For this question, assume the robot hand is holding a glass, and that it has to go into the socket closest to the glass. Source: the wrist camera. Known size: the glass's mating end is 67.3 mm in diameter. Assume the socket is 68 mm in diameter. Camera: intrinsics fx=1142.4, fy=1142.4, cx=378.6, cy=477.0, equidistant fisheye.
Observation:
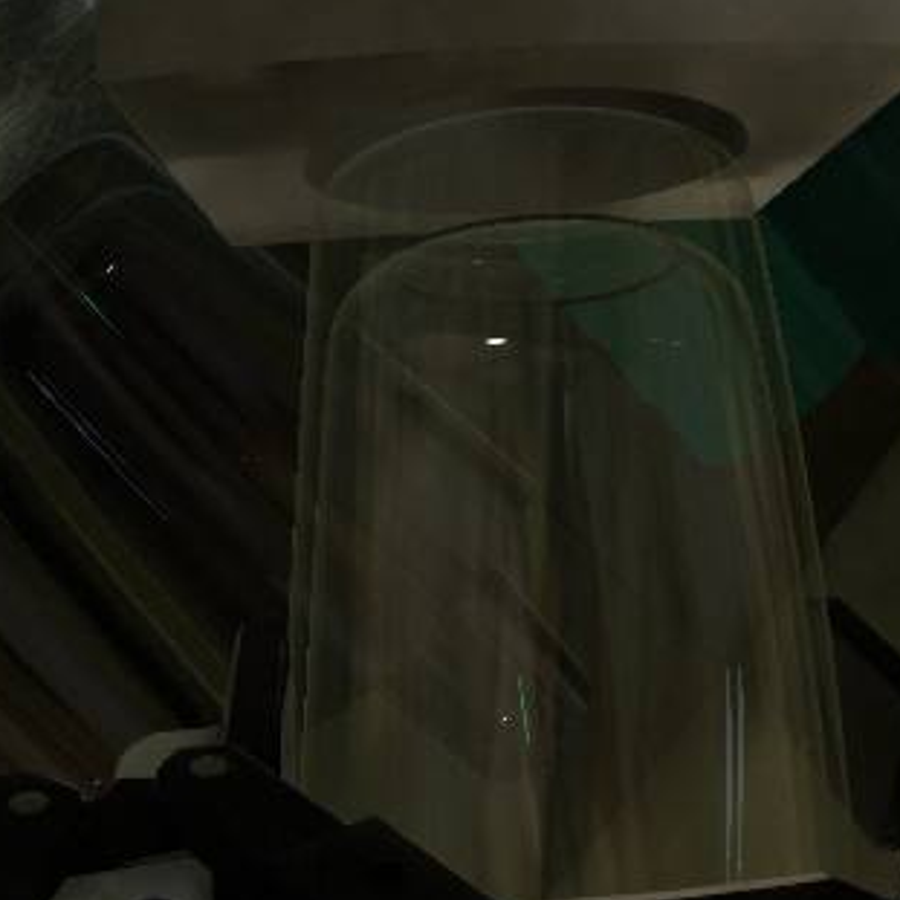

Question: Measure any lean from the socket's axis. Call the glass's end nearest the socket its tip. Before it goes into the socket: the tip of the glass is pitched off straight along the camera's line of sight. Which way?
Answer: Away from the lens
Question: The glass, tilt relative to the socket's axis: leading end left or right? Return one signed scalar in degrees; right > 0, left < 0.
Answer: 0.3
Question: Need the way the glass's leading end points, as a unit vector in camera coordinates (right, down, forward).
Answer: [-0.04, -0.99, 0.12]
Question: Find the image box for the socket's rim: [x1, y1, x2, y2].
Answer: [302, 86, 749, 214]
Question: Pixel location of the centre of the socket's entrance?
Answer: (526, 161)
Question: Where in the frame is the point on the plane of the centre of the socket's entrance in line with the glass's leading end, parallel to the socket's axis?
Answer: (526, 152)
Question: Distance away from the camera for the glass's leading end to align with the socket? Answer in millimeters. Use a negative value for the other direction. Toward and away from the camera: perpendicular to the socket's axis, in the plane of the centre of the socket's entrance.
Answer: 5
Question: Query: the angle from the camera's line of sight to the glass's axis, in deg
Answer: 68.8 degrees
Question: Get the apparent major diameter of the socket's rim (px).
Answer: 448 px
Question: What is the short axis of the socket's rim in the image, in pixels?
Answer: 123 px
